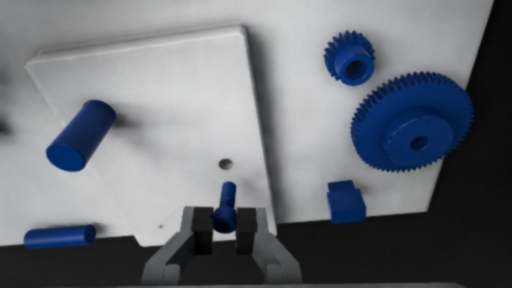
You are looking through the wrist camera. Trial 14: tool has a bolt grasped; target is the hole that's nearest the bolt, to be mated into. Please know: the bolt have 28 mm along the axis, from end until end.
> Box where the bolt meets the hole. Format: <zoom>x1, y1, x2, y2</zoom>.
<zoom>180, 120, 290, 230</zoom>
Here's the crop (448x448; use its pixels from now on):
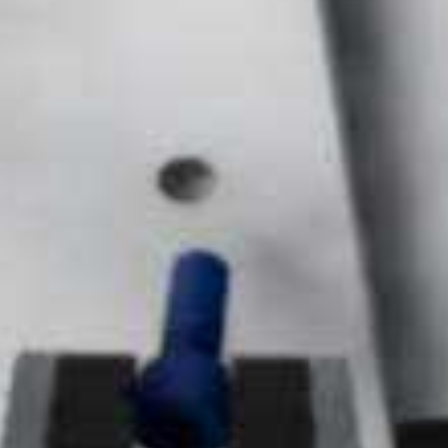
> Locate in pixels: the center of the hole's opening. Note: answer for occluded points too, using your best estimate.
(188, 182)
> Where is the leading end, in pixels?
(201, 269)
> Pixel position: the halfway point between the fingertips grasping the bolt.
(183, 380)
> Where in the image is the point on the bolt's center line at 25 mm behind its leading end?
(183, 411)
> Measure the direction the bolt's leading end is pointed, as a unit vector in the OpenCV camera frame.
[0.02, -0.60, 0.80]
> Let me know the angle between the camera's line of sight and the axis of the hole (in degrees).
42 degrees
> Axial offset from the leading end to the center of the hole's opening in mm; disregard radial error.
11 mm
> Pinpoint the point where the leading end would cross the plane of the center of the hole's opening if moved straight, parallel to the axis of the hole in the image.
(207, 213)
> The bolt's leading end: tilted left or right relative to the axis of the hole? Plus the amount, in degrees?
right, 1 degree
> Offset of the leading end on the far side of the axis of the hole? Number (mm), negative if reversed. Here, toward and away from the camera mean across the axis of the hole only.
6
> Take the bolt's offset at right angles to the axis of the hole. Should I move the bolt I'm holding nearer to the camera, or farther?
I should move it nearer.
